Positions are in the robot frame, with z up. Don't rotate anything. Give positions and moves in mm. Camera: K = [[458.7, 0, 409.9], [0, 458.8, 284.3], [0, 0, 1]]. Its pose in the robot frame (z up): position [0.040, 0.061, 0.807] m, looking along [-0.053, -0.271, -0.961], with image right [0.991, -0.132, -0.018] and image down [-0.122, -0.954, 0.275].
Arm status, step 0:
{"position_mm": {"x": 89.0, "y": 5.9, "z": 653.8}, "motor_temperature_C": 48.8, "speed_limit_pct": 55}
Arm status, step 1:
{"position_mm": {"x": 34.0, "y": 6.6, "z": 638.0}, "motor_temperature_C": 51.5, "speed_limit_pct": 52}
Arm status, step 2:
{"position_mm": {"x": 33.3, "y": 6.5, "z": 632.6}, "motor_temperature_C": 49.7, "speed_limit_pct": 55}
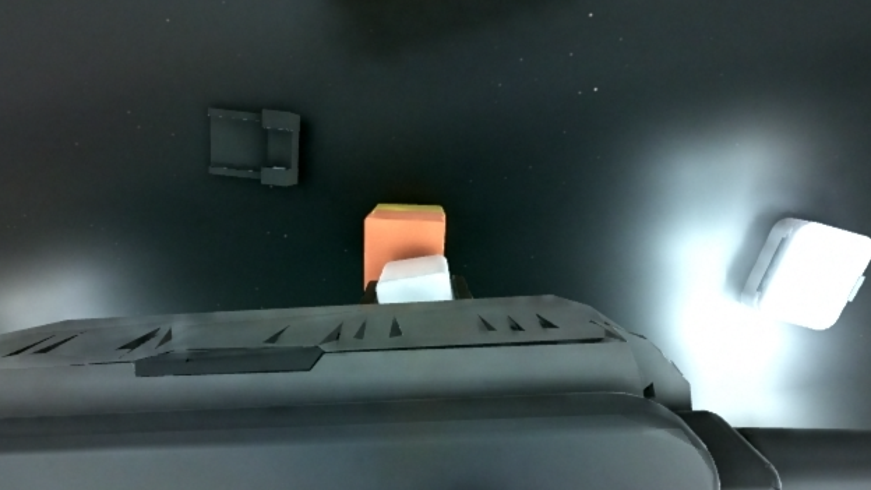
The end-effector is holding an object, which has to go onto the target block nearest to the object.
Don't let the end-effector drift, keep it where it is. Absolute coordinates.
{"x": 33.3, "y": 6.5, "z": 632.6}
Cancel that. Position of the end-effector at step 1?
{"x": 34.0, "y": 6.6, "z": 638.0}
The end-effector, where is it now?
{"x": 33.3, "y": 6.5, "z": 632.6}
